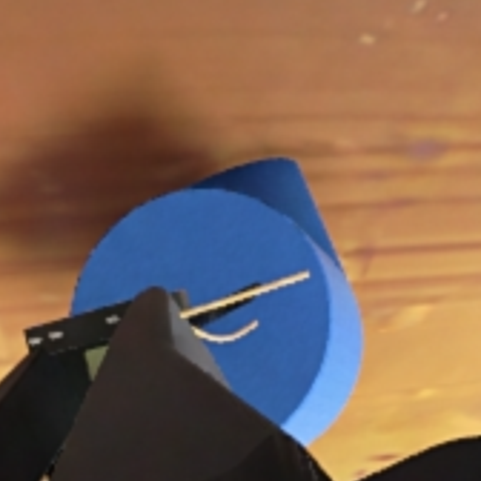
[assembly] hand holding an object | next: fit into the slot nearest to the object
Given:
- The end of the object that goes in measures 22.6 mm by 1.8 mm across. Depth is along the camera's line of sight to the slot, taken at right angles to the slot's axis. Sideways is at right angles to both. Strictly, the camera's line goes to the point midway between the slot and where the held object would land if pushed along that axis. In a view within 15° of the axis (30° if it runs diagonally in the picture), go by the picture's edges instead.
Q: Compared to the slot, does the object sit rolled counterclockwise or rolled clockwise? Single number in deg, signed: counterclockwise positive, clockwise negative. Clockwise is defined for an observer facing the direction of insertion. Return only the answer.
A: -12

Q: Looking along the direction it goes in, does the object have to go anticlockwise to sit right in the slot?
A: Yes

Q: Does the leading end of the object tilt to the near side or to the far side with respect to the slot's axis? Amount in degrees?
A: Far side, 9 degrees

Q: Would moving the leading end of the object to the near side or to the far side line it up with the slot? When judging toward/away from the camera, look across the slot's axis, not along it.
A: Far side
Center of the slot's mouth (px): [194, 321]
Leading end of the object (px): [191, 339]
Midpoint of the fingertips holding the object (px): [122, 352]
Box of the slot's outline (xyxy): [139, 291, 249, 351]
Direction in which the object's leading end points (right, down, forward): [0.17, -0.09, 0.98]
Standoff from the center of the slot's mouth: 22.6 mm
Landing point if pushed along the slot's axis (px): [231, 355]
